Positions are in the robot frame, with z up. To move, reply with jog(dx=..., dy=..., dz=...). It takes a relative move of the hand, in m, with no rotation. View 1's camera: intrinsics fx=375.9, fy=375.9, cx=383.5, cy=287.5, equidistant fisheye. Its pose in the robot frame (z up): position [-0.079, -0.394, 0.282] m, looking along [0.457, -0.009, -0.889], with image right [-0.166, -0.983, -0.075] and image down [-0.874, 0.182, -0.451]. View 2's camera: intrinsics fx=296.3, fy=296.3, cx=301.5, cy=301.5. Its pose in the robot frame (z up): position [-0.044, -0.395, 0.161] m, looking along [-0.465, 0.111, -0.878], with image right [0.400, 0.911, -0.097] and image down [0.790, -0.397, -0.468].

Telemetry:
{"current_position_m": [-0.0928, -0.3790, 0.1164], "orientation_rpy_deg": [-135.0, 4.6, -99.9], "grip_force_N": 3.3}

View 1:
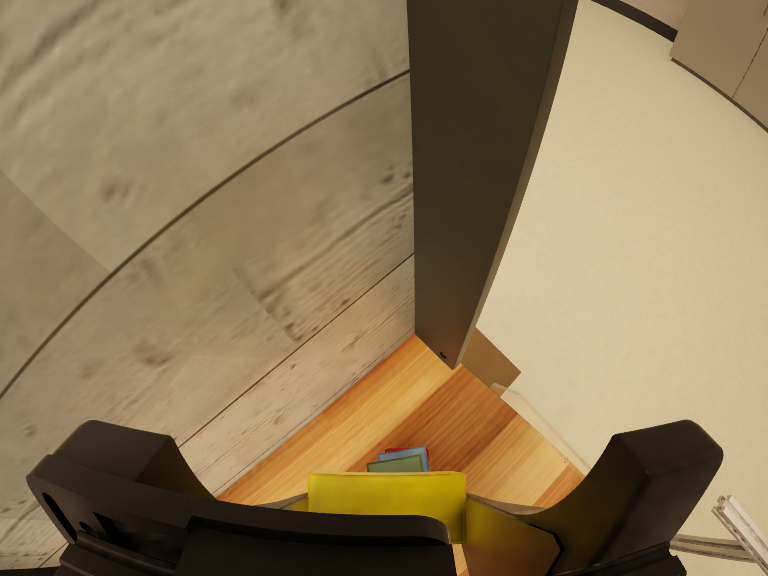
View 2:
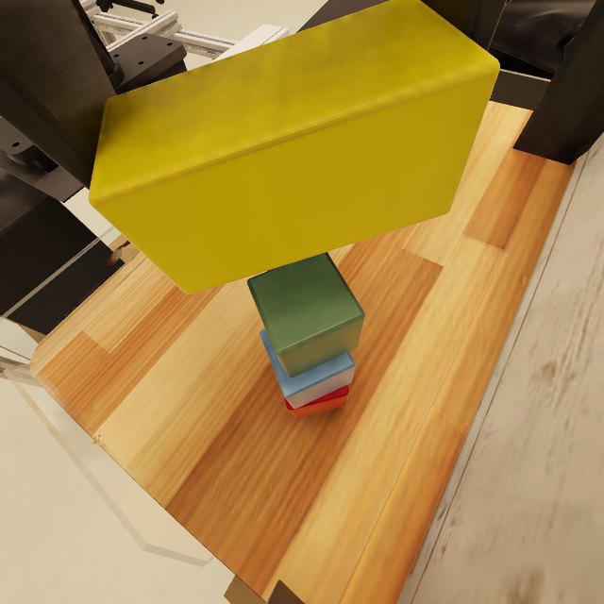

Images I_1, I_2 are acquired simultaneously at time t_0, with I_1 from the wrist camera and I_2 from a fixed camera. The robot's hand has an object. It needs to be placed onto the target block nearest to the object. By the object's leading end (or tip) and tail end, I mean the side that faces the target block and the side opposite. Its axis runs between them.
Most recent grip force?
3.3 N
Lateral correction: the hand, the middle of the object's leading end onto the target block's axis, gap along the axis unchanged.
jog(dx=0.0060, dy=-0.0052, dz=0.0000)
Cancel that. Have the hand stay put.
jog(dx=0.0000, dy=0.0000, dz=0.0000)
